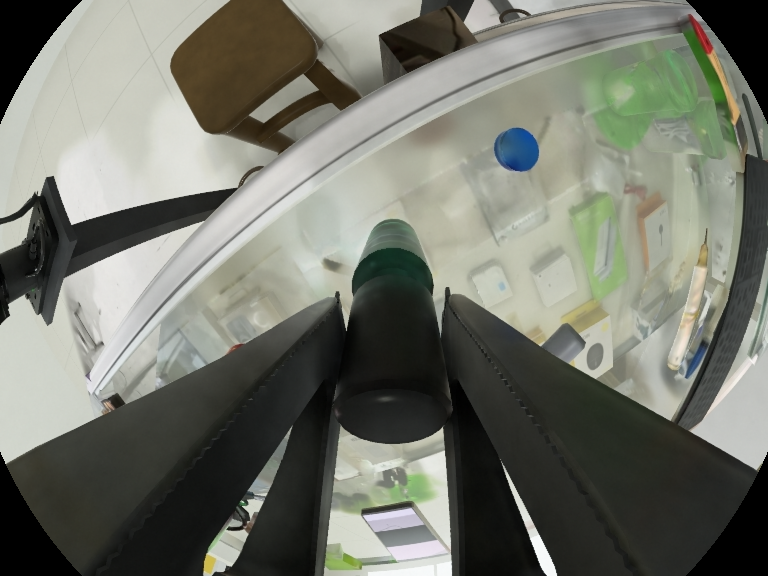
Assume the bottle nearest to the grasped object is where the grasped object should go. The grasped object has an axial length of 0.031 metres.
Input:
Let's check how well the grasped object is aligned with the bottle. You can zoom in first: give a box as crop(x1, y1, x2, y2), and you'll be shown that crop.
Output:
crop(250, 160, 550, 460)
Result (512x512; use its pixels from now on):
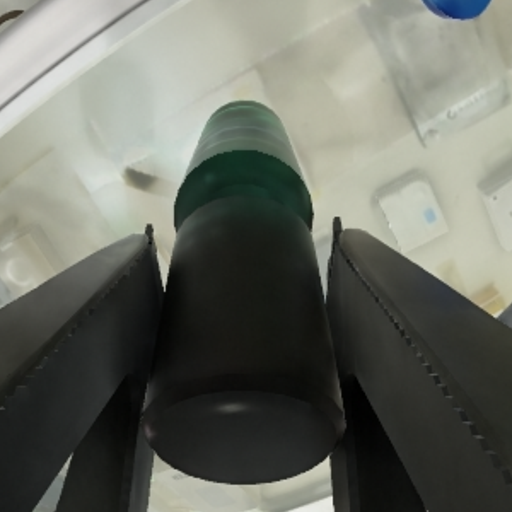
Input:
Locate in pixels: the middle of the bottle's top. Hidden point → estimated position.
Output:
(243, 232)
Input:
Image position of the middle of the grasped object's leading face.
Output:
(244, 256)
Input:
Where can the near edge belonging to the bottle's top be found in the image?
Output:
(243, 180)
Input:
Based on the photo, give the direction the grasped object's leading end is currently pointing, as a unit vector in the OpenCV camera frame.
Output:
[0.03, -0.55, 0.84]
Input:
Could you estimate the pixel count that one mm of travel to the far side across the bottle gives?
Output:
4.9
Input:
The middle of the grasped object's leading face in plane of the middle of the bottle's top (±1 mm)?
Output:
No
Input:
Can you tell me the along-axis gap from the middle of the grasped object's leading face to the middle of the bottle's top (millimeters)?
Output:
20.5
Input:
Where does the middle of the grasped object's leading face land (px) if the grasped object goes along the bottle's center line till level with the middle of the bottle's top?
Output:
(244, 207)
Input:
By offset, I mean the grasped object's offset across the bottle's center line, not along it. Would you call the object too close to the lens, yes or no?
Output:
Yes
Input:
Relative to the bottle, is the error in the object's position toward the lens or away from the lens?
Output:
Toward the lens
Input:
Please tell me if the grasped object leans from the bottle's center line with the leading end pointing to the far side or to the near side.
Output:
Near side
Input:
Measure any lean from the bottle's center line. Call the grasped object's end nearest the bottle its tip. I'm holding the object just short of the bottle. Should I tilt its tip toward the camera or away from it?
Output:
Away from the camera.
